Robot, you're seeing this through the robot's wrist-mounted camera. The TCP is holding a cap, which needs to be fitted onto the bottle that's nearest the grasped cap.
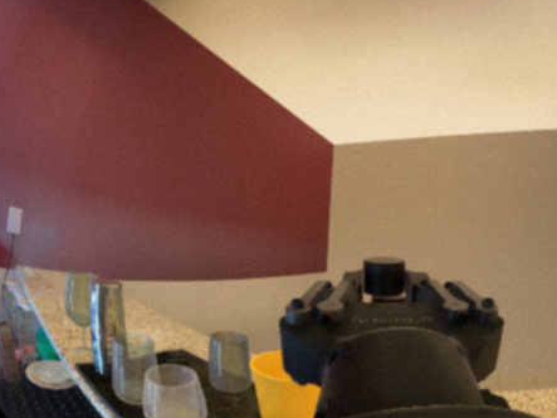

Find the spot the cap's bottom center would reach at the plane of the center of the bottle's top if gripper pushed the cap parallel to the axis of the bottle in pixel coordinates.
[383, 298]
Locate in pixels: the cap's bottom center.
[383, 290]
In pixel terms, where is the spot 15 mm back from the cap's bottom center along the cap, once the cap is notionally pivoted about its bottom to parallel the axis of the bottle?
[384, 271]
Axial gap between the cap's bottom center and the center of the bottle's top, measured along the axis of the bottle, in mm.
6.0 mm
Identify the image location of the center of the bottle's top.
[389, 296]
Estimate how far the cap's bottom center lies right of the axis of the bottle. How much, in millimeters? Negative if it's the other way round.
-4.4
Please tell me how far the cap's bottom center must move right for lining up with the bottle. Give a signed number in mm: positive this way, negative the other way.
4.4
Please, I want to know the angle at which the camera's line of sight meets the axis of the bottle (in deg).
81
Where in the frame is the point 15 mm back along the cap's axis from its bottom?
[384, 271]
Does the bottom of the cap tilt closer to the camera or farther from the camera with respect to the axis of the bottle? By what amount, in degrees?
8° farther
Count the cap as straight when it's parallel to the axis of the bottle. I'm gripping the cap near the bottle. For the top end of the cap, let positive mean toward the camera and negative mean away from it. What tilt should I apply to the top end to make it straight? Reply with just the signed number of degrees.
-8
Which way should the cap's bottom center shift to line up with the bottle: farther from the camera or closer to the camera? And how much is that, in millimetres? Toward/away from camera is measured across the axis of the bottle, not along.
Hard to tell from this view: somewhere between 4.0 mm farther and 30.0 mm farther. I'd look again from closer, or from another side.
